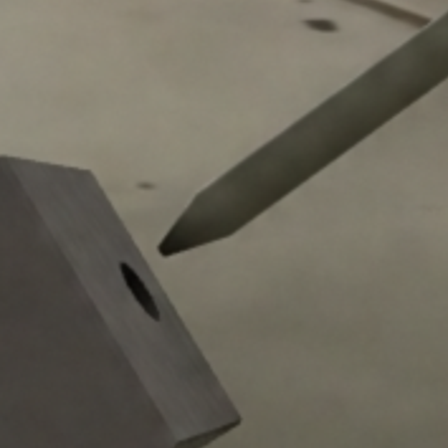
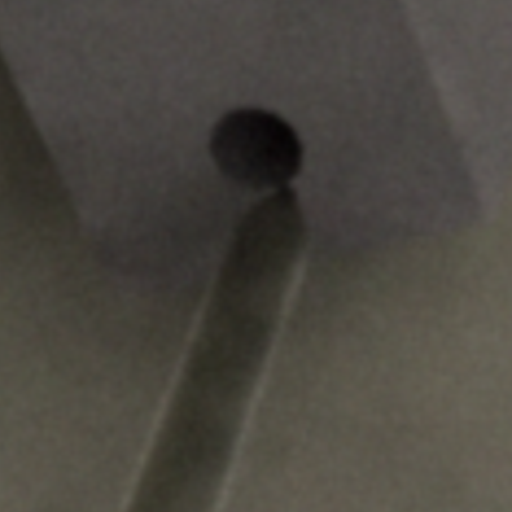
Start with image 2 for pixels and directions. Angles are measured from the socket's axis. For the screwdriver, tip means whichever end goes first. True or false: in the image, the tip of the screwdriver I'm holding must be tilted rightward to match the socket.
True
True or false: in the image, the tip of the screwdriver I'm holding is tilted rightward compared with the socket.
False
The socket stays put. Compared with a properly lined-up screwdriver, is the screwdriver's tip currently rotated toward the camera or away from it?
The tip is rotated 3.9° away from the camera.
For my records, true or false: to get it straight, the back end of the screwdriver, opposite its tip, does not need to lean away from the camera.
False
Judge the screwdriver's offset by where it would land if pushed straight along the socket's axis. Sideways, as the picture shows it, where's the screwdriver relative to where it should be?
Too far right
